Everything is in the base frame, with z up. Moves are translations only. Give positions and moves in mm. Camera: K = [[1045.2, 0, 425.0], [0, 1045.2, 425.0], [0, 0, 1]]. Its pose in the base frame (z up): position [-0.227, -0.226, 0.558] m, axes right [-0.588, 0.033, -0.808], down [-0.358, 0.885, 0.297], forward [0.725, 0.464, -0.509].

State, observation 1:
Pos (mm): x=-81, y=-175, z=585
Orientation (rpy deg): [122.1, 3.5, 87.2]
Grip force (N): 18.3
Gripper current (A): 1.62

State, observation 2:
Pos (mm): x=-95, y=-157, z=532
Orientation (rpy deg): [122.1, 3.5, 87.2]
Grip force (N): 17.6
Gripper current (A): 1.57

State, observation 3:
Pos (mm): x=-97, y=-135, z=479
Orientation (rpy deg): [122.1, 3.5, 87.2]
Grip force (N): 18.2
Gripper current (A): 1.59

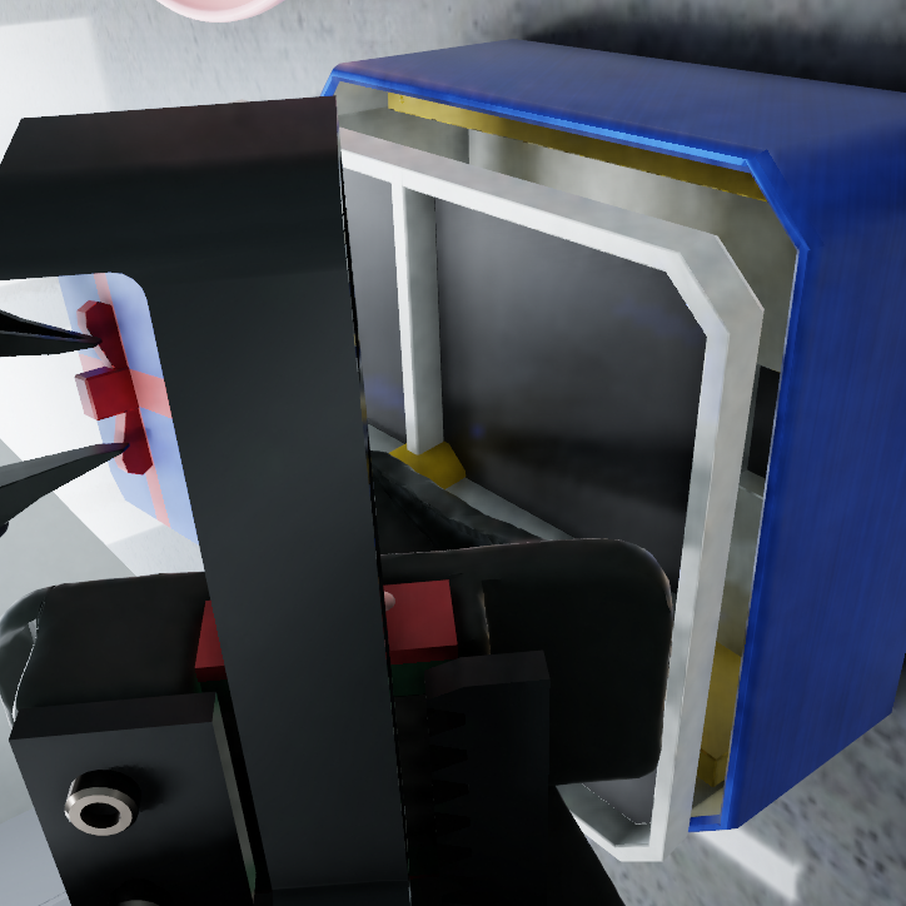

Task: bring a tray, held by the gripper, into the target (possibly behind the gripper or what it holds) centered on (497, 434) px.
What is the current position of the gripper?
x=-97, y=-135, z=479

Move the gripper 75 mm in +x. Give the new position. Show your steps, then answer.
Now at x=-97, y=-135, z=479
Move by x=75, y=0, z=0
x: -97 + 75 = -22
y: -135 + 0 = -135
z: 479 + 0 = 479
Answer: x=-22, y=-135, z=479
